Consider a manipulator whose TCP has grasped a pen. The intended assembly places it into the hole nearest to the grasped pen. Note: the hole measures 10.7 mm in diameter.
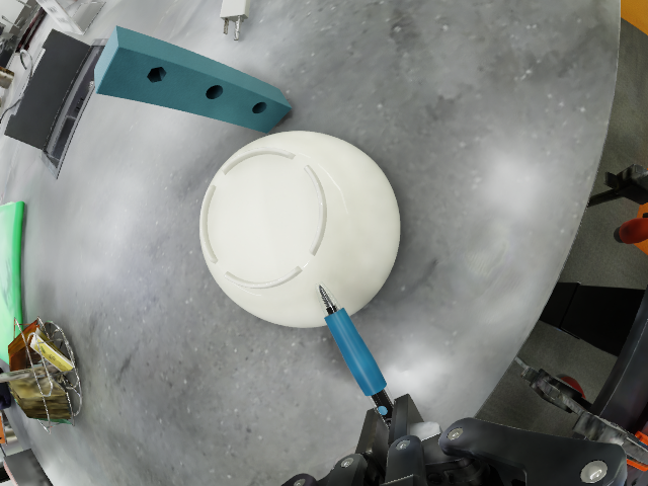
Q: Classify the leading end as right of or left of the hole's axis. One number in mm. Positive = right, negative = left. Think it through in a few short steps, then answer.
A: Leading end at [318, 282], hole at [214, 92]
Gap along the axis ≈ 123.7 mm
Pushed straight in, it lands at [218, 92]
Its miss has a component of 3.3 px right
Scale that way ≈ 1.71 px/mm
Offset = 3.3 / 1.71 = 1.9 mm
Final answer: +1.9

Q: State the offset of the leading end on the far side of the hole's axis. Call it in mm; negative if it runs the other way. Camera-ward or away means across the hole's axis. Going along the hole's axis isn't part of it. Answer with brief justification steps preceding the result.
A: Leading end at [318, 282], hole at [214, 92]
Gap along the axis ≈ 123.7 mm
Pushed straight in, it lands at [218, 92]
Its miss has a component of 2.3 px away from the camera
Scale that way ≈ 1.16 px/mm
Offset = 2.3 / 1.16 = 2.0 mm
Final answer: +2.0

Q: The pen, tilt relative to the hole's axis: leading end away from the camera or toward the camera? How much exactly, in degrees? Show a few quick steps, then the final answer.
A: Leading end at [318, 282]
50 mm back along its center line: [371, 381]
If it were straight, that would be at [373, 382]
The difference has a component of 1.6 px away from the camera
At about 0.54 px/mm, that's 1.6 / 0.54 = 3.0 mm
Its tail end leans asin(3.0 / 50) = 3° that way, so its leading end points toward the camera
Final answer: Toward, 3 deg
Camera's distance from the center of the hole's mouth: 19.3 cm
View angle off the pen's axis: 87 deg
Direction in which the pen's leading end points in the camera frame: [-0.47, -0.87, 0.16]
